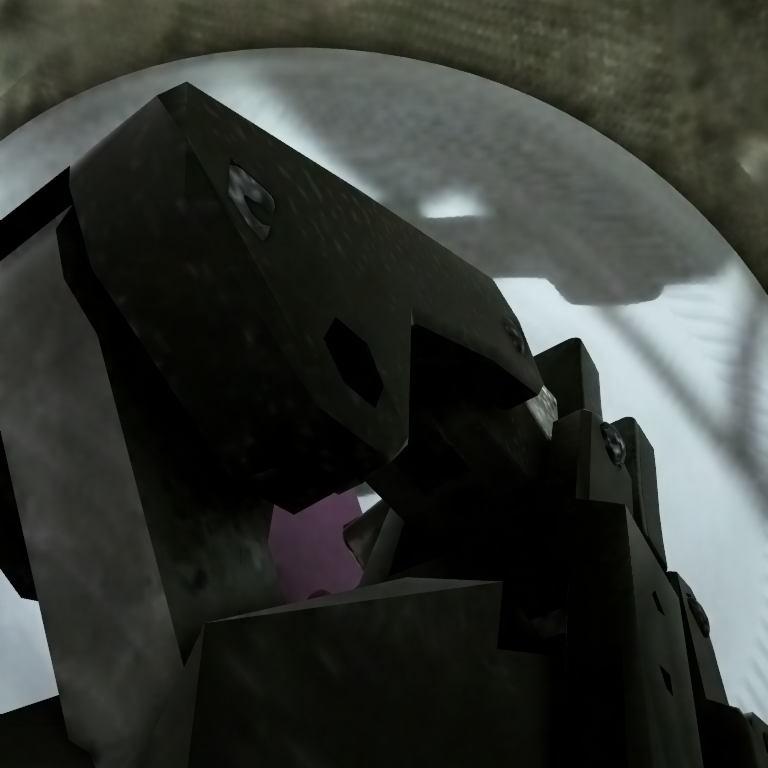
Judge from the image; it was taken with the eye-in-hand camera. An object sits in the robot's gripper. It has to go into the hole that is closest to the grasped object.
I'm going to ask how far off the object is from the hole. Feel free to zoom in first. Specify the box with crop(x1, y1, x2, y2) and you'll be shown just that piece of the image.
crop(200, 440, 490, 730)
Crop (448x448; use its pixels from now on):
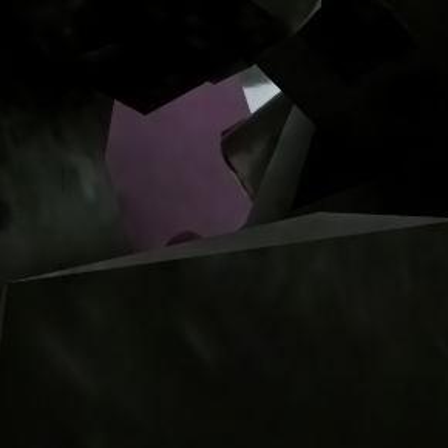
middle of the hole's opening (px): (211, 300)
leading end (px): (254, 191)
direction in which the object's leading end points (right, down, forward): [-0.81, 0.58, 0.00]
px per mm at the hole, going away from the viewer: 4.3
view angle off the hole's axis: 63°
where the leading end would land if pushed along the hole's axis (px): (177, 236)
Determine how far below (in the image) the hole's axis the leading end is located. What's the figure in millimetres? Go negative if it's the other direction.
-8
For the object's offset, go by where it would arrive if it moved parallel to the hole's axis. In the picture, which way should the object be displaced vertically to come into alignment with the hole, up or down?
Down
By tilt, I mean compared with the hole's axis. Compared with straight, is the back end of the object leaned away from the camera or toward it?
Away from the camera
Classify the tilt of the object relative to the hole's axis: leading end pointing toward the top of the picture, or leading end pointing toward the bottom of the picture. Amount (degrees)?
down, 5°
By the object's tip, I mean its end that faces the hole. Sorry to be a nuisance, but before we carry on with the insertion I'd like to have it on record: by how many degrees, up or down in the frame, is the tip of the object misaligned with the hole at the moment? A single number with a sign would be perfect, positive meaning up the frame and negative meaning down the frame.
-5°
